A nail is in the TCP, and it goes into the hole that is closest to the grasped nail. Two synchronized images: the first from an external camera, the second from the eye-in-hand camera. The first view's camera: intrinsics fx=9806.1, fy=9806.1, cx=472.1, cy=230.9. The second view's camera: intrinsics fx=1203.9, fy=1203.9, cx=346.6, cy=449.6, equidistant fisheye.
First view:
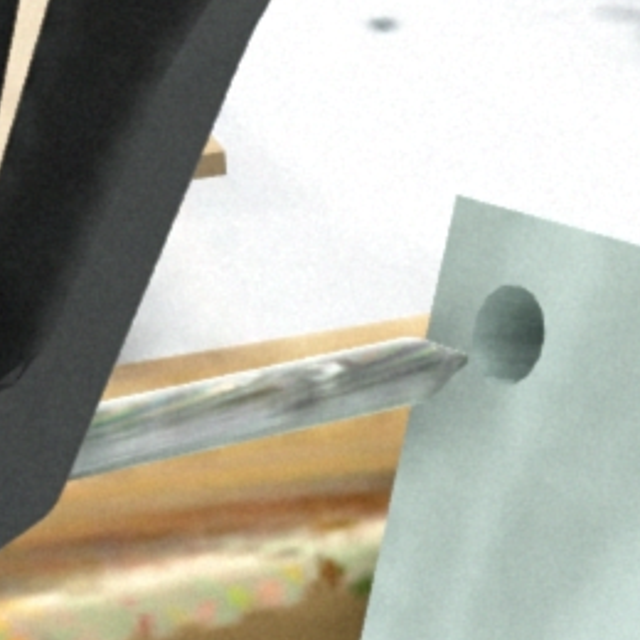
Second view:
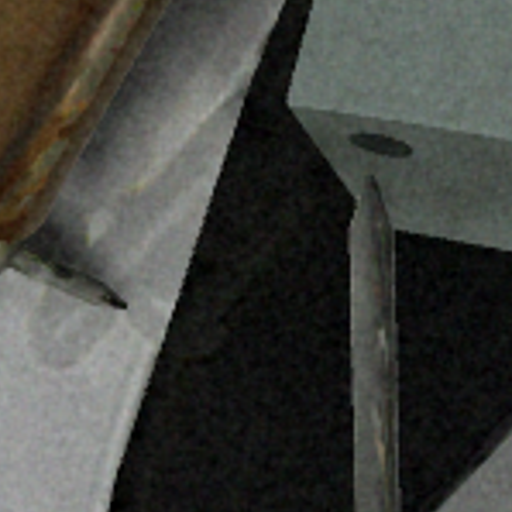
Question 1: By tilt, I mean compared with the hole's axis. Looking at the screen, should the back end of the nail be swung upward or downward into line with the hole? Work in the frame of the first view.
upward
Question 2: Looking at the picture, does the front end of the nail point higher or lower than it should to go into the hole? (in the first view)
higher
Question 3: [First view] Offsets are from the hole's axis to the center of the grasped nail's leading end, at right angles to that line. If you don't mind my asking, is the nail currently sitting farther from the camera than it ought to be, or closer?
farther
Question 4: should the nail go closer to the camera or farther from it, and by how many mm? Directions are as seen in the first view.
closer to the camera, 1 mm
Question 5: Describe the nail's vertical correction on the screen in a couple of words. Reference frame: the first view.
Move it up
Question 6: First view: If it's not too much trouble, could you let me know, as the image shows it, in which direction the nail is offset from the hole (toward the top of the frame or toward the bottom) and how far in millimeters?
Toward the bottom of the frame, 2 mm
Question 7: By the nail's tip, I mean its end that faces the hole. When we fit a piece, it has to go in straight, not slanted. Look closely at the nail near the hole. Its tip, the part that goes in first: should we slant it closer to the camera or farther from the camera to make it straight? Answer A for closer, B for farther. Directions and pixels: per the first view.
A
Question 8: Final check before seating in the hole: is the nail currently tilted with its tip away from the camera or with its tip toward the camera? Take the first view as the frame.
It is tilted with its tip 12° away from the camera.
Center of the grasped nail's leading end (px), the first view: x=463, y=359
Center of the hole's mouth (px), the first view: x=508, y=335
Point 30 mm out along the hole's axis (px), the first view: x=139, y=283
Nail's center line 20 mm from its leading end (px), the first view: x=264, y=402
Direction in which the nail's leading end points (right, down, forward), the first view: [0.58, -0.11, 0.81]
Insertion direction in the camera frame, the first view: [0.71, 0.11, 0.69]
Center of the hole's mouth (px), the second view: x=381, y=144
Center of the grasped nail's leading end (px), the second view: x=370, y=175
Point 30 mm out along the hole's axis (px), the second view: x=302, y=468
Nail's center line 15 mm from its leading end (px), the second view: x=373, y=338
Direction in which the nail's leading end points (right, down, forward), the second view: [-0.02, -1.00, -0.08]
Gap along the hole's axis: 2 mm
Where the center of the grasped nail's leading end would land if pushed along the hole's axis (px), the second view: x=376, y=150
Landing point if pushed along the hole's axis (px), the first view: x=492, y=363
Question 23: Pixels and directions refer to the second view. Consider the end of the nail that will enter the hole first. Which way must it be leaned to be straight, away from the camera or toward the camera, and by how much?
Away from the camera, 7°
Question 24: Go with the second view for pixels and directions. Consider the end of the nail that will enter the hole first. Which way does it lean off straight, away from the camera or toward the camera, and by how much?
Toward the camera, 7°
